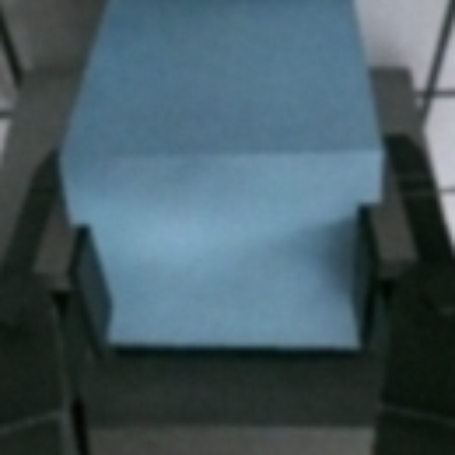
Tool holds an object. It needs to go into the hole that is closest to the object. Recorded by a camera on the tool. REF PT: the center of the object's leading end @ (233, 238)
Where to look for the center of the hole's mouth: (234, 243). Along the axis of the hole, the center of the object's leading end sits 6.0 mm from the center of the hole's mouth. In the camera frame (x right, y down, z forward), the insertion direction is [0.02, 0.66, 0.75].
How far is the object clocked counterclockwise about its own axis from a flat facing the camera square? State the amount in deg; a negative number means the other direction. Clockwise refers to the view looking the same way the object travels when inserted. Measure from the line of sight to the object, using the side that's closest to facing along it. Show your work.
Across its leading end, its midline runs from (113, 238) to (356, 239)
Square to the camera, that would run from (113, 243) to (355, 233)
So it's rolled about 4° clockwise
Answer: -4

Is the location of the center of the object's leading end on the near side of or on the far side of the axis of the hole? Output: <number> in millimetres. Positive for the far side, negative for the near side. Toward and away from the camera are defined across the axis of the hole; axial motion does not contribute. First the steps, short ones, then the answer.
Leading end at (233, 238), hole at (234, 243)
Gap along the axis ≈ 6.0 mm
Pushed straight in, it lands at (233, 253)
Its miss has a component of 10.8 px to the near side
Scale that way ≈ 3.98 px/mm
Offset = 10.8 / 3.98 = 2.7 mm
Answer: -2.7

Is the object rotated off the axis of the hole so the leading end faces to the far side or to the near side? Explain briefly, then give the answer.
If it were straight, the object would be seen about 32° from end-on
It's seen about 40° from end-on
Its back end leans 40 - 32 = 8° to the far side, so its leading end points to the near side
Answer: Near side

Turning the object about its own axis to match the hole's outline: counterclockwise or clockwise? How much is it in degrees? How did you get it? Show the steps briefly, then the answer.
Across its leading end, its midline runs from (113, 238) to (356, 239)
Matched to the hole, that would run from (113, 240) to (356, 237)
So it's rolled about 1° clockwise
Answer: 1 degree counterclockwise

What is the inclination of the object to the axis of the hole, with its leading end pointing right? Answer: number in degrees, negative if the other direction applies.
2

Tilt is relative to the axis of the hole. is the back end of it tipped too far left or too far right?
left

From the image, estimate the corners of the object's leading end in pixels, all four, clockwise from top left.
(130, 156), (345, 155), (371, 349), (93, 344)

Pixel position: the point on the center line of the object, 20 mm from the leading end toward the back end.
(230, 170)
